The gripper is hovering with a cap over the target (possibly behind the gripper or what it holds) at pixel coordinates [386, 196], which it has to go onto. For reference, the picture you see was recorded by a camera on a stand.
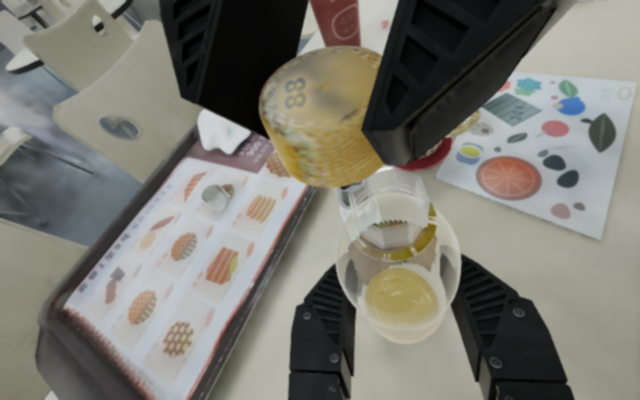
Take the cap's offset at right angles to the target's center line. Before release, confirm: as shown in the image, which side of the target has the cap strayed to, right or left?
Left

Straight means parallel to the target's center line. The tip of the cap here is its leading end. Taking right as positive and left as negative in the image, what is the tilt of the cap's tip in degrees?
-4°

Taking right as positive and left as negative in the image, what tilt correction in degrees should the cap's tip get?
4°

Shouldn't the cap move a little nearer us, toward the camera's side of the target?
Yes

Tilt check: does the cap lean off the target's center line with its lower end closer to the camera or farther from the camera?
farther

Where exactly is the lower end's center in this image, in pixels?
[335, 139]

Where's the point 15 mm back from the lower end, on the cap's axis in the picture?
[325, 91]

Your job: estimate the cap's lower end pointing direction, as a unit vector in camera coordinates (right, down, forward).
[0.20, 0.50, 0.84]

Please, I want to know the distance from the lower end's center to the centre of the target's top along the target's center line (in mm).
23.7 mm

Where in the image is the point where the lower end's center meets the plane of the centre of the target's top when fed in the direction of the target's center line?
[351, 189]
